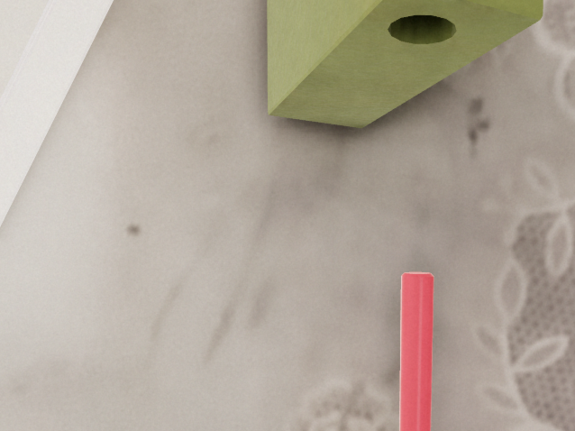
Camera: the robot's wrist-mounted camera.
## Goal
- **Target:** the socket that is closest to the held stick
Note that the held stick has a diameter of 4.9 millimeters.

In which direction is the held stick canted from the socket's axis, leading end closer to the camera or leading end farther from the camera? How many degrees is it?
closer, 6°
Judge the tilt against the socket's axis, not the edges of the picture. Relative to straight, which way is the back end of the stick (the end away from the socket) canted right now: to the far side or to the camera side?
Far side
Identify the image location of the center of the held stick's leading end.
(417,272)
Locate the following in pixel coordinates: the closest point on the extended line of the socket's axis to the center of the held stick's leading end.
(419,272)
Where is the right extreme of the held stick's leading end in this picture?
(434,273)
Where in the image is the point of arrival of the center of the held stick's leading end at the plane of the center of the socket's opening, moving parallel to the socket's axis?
(420,40)
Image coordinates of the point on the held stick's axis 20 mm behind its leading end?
(415,402)
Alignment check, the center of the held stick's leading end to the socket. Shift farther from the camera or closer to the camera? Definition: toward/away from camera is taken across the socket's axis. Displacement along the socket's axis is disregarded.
closer
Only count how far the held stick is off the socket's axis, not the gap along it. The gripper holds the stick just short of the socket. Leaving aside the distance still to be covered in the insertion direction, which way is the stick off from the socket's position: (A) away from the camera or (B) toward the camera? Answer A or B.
A
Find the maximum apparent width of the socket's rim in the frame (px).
68 px
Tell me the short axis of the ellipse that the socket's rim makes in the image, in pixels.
29 px
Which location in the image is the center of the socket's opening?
(422,30)
